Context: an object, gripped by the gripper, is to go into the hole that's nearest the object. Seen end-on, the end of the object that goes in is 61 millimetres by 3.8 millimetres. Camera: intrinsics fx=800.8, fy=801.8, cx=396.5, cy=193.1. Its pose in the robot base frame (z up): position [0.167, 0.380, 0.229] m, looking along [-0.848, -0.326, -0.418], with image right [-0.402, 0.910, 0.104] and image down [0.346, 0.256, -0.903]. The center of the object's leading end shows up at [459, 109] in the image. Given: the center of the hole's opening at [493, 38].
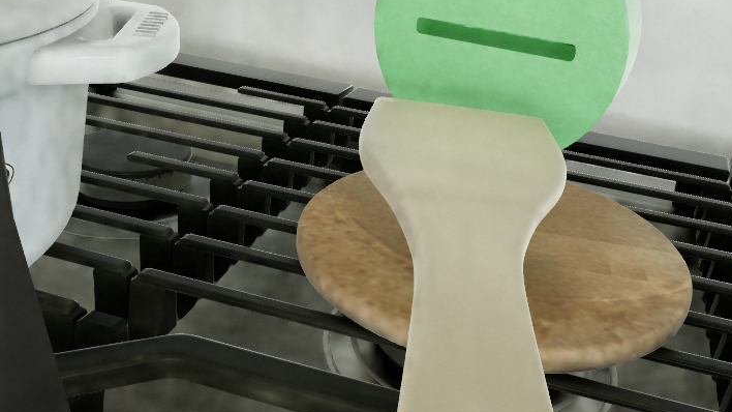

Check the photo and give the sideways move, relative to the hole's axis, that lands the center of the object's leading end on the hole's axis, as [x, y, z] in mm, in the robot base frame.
[0.0, -0.7, 19.5]
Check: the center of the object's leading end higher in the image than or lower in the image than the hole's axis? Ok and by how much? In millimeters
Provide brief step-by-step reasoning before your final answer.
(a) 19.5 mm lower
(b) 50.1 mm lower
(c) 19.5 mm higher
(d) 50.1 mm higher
Leading end at [459, 109], hole at [493, 38]
Gap along the axis ≈ 32.5 mm
Pushed straight in, it lands at [487, 88]
Its miss has a component of 50.0 px down in the image
Scale that way ≈ 2.57 px/mm
Offset = 50.0 / 2.57 = 19.5 mm
=> a
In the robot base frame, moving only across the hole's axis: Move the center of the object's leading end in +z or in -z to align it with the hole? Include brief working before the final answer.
Move right ≈ 1.5 mm, along [0.00, 0.99, 0.11]
Move down in the image ≈ -19.5 mm, along [0.00, 0.11, -0.99]
z: 1.5 × 0.11 + -19.5 × -0.99 = 19.5 mm
=> +z
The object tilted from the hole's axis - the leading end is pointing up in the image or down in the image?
down
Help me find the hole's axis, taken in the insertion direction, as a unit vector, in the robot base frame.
[-1.00, 0.00, 0.00]
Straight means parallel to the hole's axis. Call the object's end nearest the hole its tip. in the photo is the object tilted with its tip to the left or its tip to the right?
left
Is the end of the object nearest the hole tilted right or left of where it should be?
left
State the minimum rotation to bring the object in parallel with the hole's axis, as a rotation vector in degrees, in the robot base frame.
[0, 4, -20]
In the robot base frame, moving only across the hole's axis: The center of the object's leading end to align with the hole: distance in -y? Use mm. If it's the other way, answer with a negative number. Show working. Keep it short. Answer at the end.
Move right ≈ 1.5 mm, along [0.00, 0.99, 0.11]
Move down in the image ≈ -19.5 mm, along [0.00, 0.11, -0.99]
y: 1.5 × 0.99 + -19.5 × 0.11 = -0.7 mm
=> 0.7
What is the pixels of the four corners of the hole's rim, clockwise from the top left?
[417, 16], [577, 45], [573, 62], [415, 32]
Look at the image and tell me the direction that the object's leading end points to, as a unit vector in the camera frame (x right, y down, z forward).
[0.06, -0.35, 0.94]
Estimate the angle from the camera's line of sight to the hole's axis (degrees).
20°
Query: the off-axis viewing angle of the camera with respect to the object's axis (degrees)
14°
